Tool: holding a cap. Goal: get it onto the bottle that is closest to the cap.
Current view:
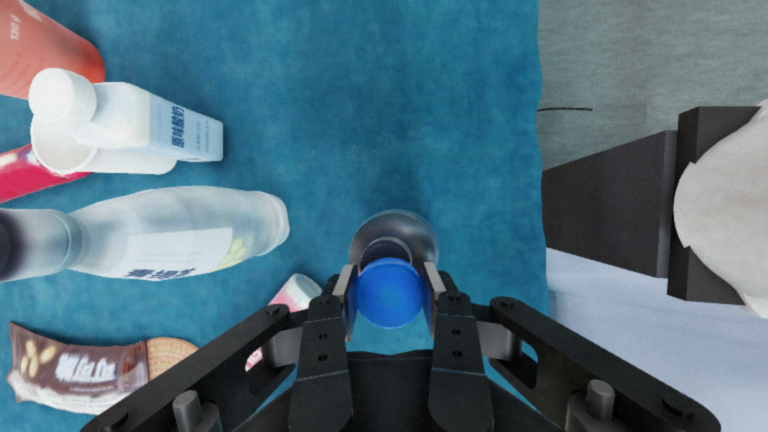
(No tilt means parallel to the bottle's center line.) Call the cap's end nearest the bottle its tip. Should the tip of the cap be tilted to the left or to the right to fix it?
The tip should be tilted to the right.
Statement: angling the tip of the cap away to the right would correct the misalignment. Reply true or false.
true
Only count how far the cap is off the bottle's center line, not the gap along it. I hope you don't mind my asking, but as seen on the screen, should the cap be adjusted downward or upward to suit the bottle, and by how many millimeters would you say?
Upward, 11.1 mm
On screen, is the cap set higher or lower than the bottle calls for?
lower
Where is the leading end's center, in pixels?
[389, 287]
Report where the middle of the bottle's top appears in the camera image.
[384, 265]
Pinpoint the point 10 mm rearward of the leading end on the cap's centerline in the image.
[389, 293]
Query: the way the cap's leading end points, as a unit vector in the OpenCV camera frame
[0.00, -0.02, 1.00]
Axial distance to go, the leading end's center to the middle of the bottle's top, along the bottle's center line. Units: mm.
Hard to tell from nearly end-on: about 0 to 16 mm. A side view would settle it.
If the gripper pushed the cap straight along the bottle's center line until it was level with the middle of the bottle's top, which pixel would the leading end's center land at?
[389, 286]
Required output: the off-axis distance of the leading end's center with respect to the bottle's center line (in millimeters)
11.5
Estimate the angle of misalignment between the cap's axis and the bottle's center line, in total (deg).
7
